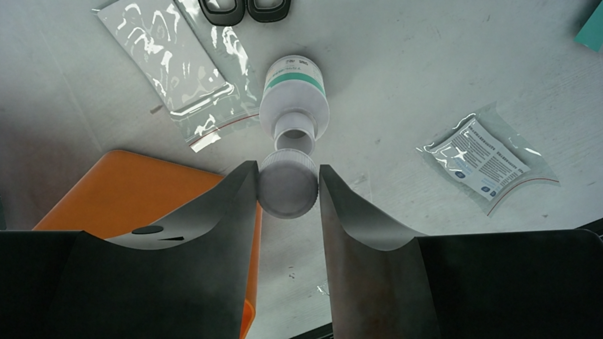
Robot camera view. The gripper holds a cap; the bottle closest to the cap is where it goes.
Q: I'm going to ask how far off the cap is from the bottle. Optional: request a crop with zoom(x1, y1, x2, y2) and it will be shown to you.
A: zoom(200, 90, 330, 220)
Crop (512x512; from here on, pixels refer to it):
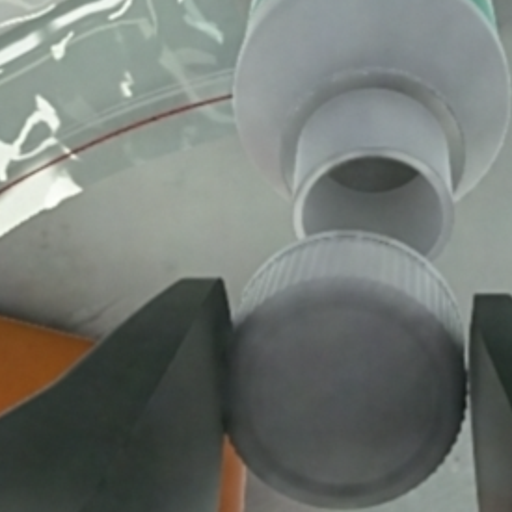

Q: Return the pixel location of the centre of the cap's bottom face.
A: (348, 341)

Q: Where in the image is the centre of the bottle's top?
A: (372, 218)

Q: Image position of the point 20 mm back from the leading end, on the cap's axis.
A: (341, 398)

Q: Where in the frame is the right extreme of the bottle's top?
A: (454, 219)

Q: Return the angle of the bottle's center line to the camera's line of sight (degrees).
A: 30.2°

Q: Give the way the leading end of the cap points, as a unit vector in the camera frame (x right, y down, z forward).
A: [0.00, -0.29, 0.96]

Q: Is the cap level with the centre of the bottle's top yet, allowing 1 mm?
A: no

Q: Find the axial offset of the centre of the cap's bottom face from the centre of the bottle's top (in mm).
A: 30 mm

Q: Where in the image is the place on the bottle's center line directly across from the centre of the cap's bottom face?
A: (373, 343)

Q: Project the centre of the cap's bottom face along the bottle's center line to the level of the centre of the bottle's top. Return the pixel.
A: (351, 216)

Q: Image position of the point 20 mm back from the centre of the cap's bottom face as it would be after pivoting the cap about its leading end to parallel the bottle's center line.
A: (346, 447)

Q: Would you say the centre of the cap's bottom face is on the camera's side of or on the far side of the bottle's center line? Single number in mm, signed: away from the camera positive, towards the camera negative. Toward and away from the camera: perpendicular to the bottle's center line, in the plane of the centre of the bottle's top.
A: 0

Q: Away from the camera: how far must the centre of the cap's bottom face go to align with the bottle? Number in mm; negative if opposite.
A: 0

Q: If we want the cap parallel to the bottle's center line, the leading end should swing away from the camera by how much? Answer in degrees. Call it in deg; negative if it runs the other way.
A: -17.4

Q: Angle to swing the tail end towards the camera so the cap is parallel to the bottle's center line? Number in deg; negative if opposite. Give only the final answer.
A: -17.4
